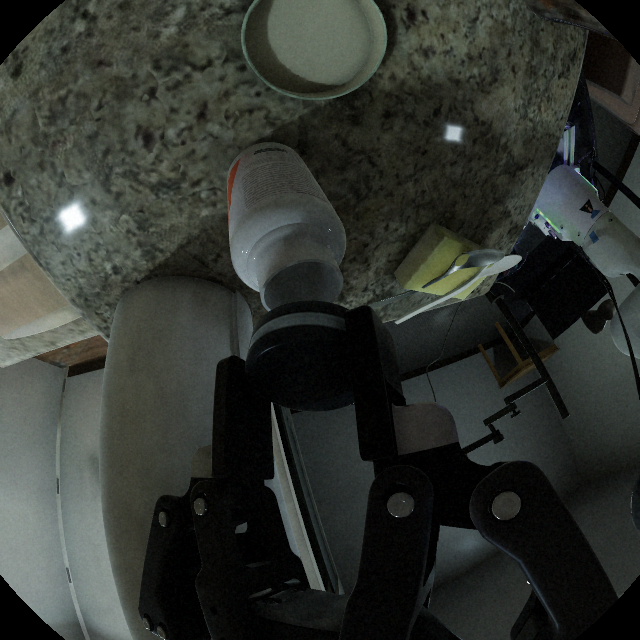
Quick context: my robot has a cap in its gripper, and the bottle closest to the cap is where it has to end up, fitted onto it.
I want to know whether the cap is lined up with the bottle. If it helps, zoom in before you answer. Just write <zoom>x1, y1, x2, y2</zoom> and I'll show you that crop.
<zoom>210, 250, 400, 440</zoom>
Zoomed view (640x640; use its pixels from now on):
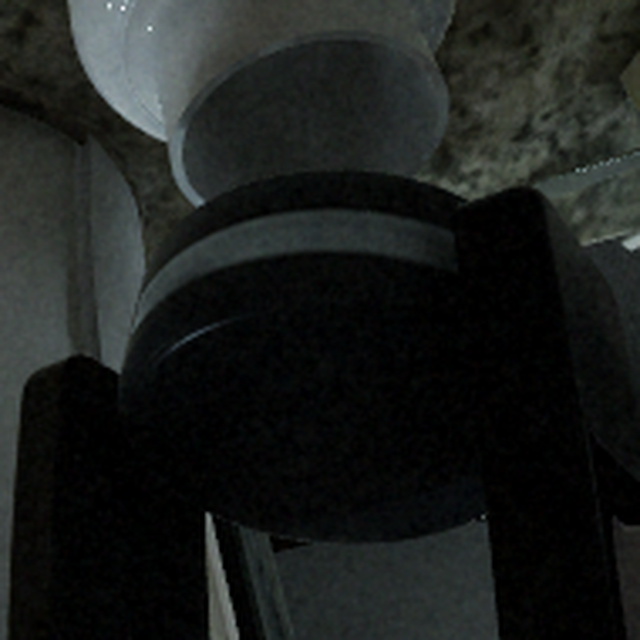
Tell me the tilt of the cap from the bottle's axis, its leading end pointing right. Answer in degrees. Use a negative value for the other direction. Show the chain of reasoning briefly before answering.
Leading end at (345, 325)
10 mm back along its center line: (340, 407)
If it were straight, that would be at (372, 415)
The difference has a component of 27.9 px left
At about 10.89 px/mm, that's 27.9 / 10.89 = 2.6 mm
Its tail end leans asin(2.6 / 10) = 15° that way, so its leading end points right
So: 15
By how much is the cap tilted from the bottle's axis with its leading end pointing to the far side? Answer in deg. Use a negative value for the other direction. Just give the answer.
14
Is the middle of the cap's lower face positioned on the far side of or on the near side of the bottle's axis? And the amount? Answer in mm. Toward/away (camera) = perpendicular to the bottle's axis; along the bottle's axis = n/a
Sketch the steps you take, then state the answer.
Leading end at (345, 325), bottle at (313, 140)
Gap along the axis ≈ 22.6 mm
Pushed straight on, it lands at (293, 156)
Its miss has a component of 9.3 px to the far side
Scale that way ≈ 5.85 px/mm
Offset = 9.3 / 5.85 = 1.6 mm
So: 1.6 mm to the far side
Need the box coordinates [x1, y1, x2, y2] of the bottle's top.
[171, 31, 449, 230]
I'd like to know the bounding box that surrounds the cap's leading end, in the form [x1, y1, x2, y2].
[142, 165, 550, 442]
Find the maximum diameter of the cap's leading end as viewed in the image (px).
409
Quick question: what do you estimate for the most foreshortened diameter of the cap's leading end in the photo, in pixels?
276
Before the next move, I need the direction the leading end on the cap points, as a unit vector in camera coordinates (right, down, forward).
[0.02, -0.68, 0.73]
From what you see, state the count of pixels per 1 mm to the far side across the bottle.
5.9
